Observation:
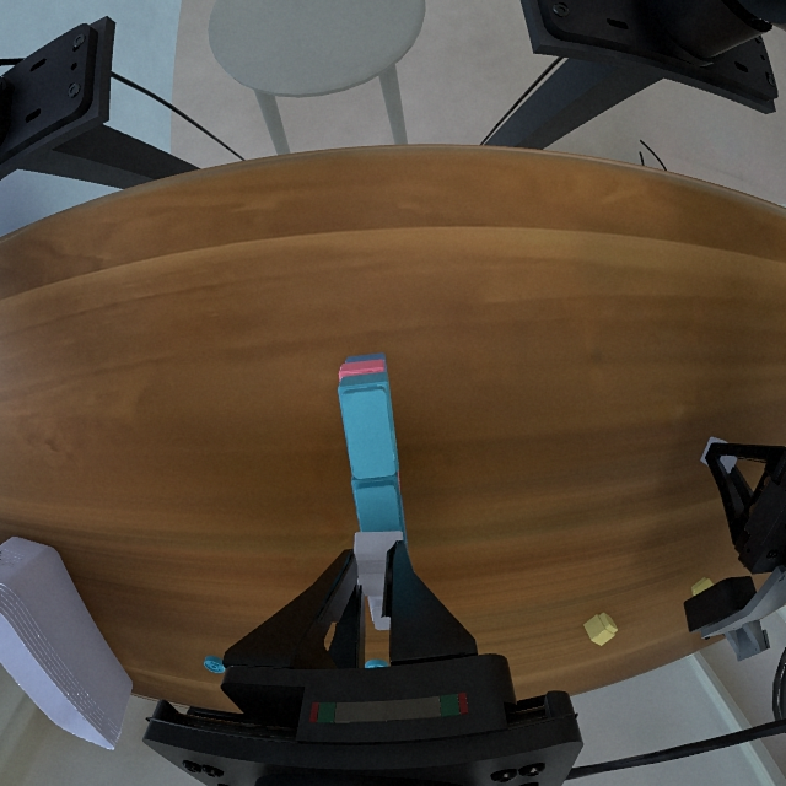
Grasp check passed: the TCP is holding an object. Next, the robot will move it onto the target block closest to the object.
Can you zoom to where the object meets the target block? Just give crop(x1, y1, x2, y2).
crop(320, 440, 470, 590)
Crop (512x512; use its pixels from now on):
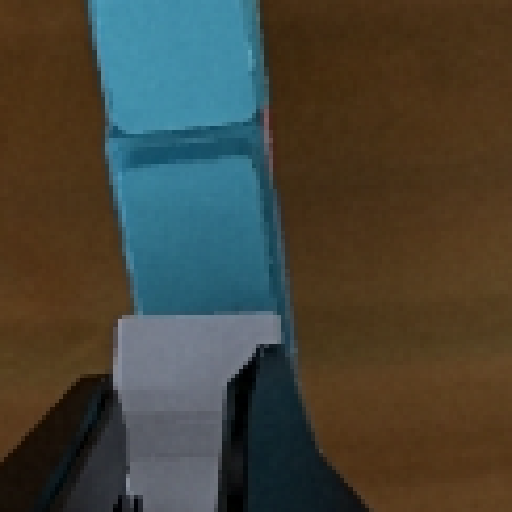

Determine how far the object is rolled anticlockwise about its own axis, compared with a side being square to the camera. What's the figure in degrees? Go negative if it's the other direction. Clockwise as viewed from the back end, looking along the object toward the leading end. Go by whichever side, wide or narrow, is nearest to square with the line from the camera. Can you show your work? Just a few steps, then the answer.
Across its leading end, its midline runs from (124, 364) to (281, 360)
Square to the camera, that would run from (124, 362) to (281, 362)
So it's rolled about 3° anticlockwise
So: 3

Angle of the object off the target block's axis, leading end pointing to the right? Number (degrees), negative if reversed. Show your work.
Leading end at (202, 362)
20 mm back along its center line: (203, 492)
If it were straight, that would be at (204, 469)
The difference has a component of 1.6 px to the left
At about 8.62 px/mm, that's 1.6 / 8.62 = 0.2 mm
Its back end leans asin(0.2 / 20) = 1° that way, so its leading end points to the right
So: 1

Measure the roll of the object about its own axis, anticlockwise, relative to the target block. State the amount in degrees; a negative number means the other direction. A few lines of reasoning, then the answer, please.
Across its leading end, its midline runs from (124, 364) to (281, 360)
Matched to the target block, that would run from (125, 367) to (281, 356)
So it's rolled about 4° clockwise
So: -4

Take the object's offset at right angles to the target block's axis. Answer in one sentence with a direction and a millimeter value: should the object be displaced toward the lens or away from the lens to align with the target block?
It should be displaced 7.9 mm toward the lens.

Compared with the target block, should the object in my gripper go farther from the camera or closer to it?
It should go closer to the camera.

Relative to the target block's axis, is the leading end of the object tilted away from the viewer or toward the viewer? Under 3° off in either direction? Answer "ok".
toward

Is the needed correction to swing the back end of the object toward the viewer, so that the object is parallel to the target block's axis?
yes

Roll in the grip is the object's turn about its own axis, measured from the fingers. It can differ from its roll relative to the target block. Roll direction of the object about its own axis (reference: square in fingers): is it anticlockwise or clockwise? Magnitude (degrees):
9° clockwise
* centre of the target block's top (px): (203, 285)
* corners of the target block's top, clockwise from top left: (112, 169), (256, 154), (286, 387), (156, 400)
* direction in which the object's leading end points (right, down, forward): [-0.02, -0.50, 0.86]
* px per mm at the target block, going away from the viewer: 6.2
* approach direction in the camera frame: [-0.03, -0.31, 0.95]
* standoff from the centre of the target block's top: 6.3 mm
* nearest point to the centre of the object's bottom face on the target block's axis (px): (203, 314)
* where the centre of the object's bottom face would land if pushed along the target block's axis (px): (202, 332)
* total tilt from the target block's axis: 12°
